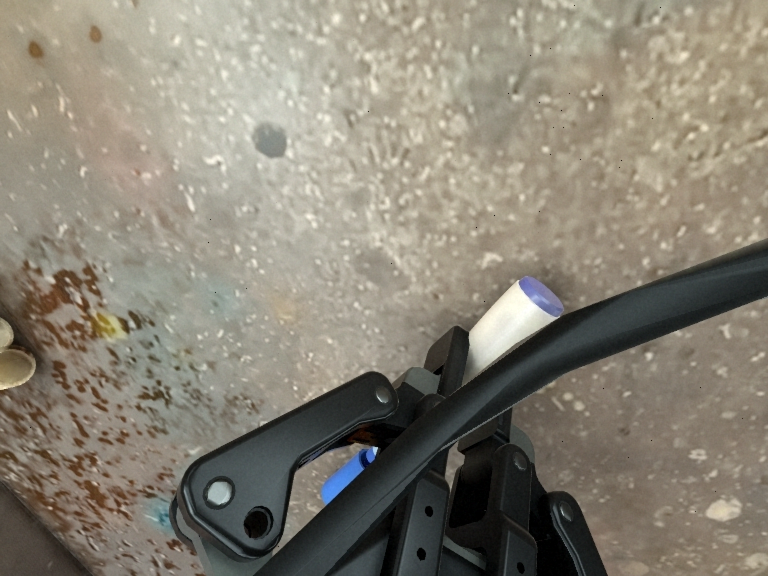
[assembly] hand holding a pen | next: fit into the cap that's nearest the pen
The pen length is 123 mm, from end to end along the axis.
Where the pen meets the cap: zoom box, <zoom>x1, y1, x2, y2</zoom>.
<zoom>320, 400, 420, 500</zoom>
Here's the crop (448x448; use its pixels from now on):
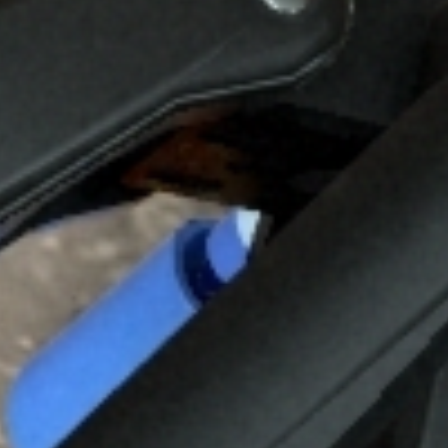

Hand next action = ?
Tilt the pen's back end 3° away from the viewer, pivoting on its leading end. Shift the pen 7.6 mm away from the viewer. Then slide it straight in.

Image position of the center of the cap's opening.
(223, 275)

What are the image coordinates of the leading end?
(203, 288)

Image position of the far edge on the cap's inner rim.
(248, 251)

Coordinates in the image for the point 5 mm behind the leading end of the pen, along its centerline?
(226, 266)

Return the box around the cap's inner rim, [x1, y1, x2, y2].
[182, 229, 264, 322]

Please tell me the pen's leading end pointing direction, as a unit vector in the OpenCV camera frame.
[-0.54, 0.71, 0.45]

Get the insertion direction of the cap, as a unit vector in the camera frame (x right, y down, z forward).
[-0.57, 0.72, 0.41]

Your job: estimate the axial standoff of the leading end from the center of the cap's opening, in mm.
3.5 mm

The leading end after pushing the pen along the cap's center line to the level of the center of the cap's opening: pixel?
(186, 305)

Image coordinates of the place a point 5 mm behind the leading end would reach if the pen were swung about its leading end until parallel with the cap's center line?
(227, 264)
